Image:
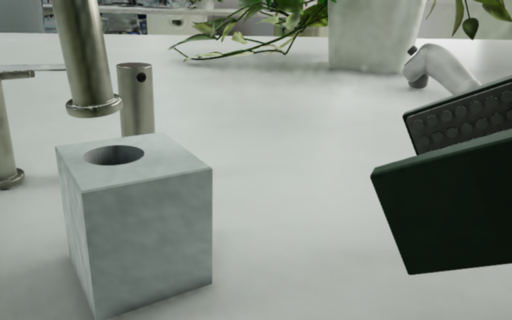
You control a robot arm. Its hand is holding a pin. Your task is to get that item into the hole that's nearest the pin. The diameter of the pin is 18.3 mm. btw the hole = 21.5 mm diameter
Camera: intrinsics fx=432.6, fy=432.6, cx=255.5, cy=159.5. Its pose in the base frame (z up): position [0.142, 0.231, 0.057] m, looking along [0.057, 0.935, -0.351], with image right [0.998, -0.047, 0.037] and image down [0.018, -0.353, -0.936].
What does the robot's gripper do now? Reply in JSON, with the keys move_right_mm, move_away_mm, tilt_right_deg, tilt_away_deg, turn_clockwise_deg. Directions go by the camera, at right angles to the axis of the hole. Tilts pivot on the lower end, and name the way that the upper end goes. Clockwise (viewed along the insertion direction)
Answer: {"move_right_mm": 4.8, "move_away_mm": 1.4, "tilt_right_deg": 5, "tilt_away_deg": 4, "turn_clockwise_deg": 0}

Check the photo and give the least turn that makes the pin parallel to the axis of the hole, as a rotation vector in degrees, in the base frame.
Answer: [-5, 4, 0]

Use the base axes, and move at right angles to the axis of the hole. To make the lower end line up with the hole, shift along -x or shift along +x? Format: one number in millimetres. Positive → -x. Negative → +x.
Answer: -4

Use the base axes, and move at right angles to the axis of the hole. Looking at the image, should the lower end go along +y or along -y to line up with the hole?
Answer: +y

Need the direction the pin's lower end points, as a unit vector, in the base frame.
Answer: [0.06, 0.09, -0.99]

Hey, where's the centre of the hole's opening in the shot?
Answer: (114, 154)

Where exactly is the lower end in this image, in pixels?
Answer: (95, 109)

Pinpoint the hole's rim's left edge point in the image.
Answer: (82, 157)

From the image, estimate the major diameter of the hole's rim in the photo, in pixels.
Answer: 62

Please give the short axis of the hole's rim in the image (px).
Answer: 20

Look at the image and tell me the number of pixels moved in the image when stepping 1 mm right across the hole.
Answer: 2.9

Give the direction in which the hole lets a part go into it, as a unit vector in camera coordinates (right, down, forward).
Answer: [-0.04, 0.94, 0.35]

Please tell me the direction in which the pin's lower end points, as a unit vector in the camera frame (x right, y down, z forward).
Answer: [0.02, 0.90, 0.43]

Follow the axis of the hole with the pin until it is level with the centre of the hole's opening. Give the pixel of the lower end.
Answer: (100, 157)

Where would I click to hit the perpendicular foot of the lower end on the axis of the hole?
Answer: (110, 108)
